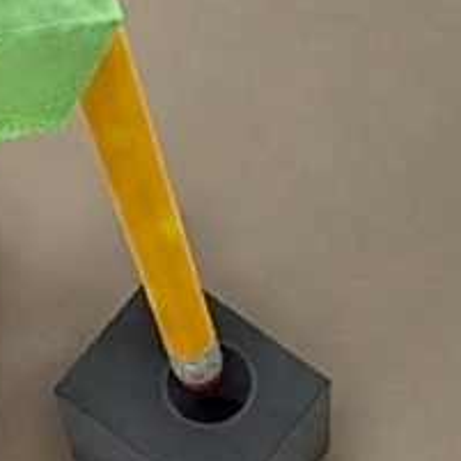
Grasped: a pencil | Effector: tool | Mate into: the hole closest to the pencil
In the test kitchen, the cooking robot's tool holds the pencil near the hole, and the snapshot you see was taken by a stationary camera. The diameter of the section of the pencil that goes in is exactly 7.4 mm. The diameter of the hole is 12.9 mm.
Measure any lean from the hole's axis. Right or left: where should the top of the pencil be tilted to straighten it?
right
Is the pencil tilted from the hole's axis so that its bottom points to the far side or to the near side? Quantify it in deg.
Far side, 1°
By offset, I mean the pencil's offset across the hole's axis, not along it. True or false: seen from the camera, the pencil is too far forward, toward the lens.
False
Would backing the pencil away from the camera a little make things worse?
Yes
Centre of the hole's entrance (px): [209, 383]
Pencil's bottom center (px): [199, 369]
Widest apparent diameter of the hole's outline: 86 px
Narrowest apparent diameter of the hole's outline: 81 px
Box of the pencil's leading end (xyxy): [177, 348, 221, 390]
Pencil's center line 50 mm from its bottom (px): [163, 258]
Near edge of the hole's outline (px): [213, 424]
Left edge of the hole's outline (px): [166, 388]
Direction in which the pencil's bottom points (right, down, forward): [-0.02, 0.39, 0.92]
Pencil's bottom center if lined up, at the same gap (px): [208, 380]
